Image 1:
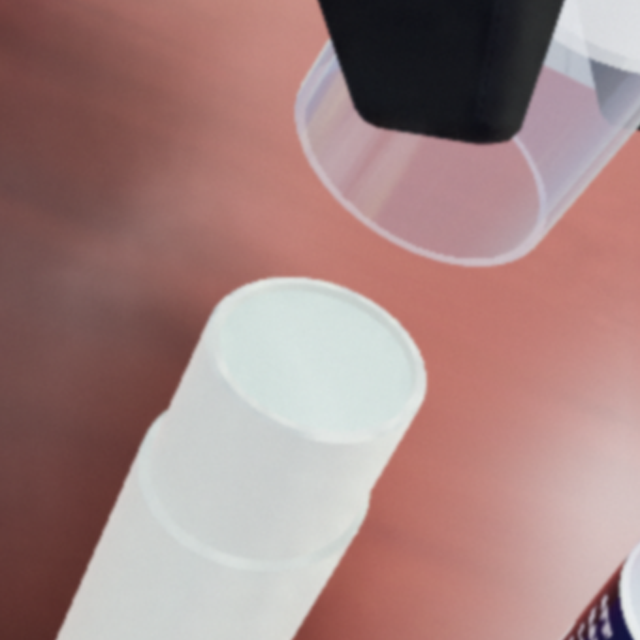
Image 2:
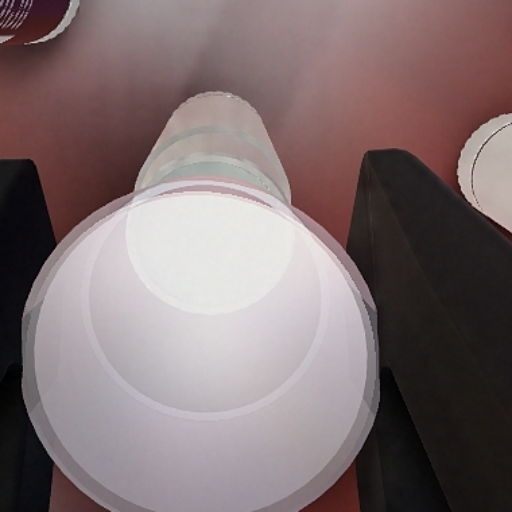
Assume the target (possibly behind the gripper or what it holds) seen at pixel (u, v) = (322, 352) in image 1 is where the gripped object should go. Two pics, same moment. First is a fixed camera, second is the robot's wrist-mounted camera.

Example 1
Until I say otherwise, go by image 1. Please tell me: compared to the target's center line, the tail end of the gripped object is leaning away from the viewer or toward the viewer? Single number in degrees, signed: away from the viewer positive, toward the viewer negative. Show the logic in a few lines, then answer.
If it were straight, the gripped object would be seen about 59° from end-on
It's seen about 53° from end-on
Its tail end leans 59 - 53 = 6° toward the viewer, so its leading end points away from the viewer
Answer: -6

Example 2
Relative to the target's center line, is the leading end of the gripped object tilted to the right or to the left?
Left

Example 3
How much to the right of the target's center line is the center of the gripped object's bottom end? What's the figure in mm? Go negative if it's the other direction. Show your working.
Leading end at (429, 156), target at (322, 352)
Gap along the axis ≈ 26.3 mm
Pushed straight on, it lands at (326, 354)
Its miss has a component of 4.2 px to the right
Scale that way ≈ 10.15 px/mm
Offset = 4.2 / 10.15 = 0.4 mm
Answer: 0.4
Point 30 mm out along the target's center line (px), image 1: (442, 122)
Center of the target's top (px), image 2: (209, 236)
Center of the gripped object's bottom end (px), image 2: (203, 301)
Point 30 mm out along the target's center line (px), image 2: (204, 317)
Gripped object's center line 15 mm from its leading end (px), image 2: (199, 334)
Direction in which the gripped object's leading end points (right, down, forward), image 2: [0.12, -0.13, 0.98]
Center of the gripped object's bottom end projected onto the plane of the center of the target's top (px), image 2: (207, 234)
